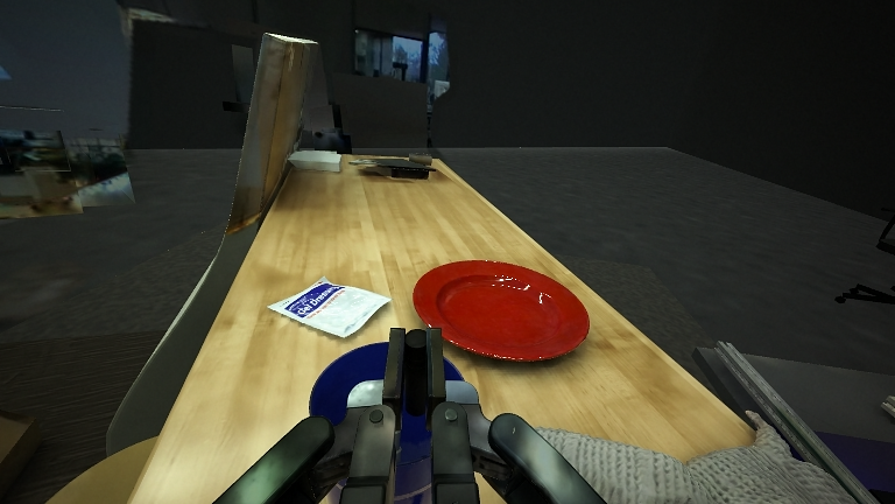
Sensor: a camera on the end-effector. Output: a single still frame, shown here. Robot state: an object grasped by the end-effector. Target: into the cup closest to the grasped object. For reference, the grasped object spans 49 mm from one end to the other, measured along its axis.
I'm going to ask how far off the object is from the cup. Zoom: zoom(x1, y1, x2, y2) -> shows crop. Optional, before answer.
zoom(170, 64, 610, 504)
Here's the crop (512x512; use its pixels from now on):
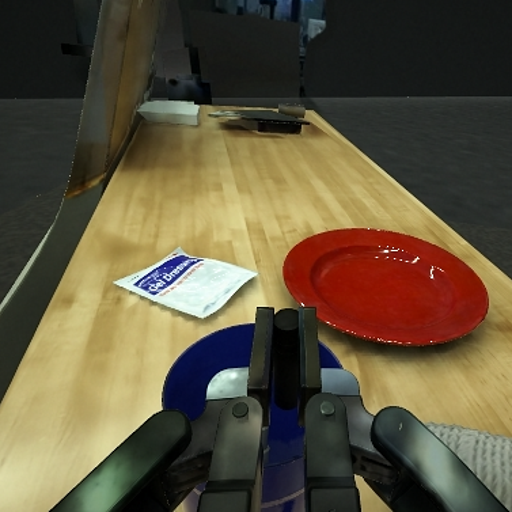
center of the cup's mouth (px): [258, 381]
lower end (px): [287, 397]
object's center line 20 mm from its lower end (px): [287, 367]
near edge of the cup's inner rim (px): [249, 465]
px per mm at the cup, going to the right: 2.1
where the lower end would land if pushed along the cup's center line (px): [285, 417]
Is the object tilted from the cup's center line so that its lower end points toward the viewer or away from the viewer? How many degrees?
9° away
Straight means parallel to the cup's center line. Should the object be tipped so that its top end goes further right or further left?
right
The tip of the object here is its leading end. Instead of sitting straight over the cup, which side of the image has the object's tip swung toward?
Right
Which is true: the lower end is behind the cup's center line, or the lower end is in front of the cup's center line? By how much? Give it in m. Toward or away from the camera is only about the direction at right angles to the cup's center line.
0.020 m in front
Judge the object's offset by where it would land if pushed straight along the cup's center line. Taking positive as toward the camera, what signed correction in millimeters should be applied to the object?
-20 mm
